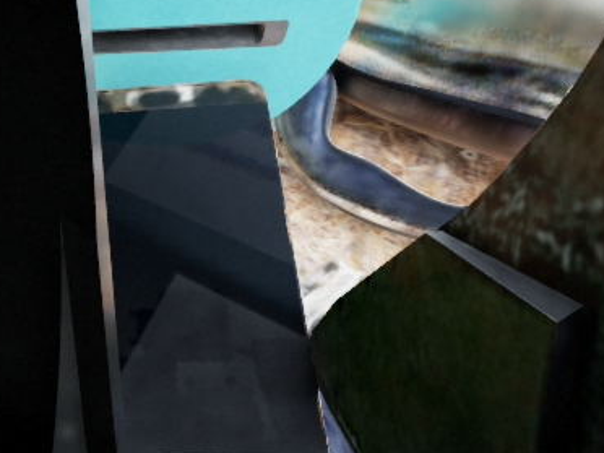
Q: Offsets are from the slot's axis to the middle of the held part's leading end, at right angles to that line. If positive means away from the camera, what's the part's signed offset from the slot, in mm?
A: +5.2 mm
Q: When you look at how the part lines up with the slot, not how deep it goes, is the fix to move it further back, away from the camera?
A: No
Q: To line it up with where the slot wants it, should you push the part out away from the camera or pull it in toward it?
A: Pull in
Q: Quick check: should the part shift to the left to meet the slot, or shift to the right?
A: It should shift to the right.
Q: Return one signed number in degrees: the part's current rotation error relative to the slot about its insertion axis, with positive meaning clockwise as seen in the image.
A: -2
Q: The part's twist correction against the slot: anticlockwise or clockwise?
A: The twist correction is clockwise.
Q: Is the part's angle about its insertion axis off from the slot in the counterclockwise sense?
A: Yes.
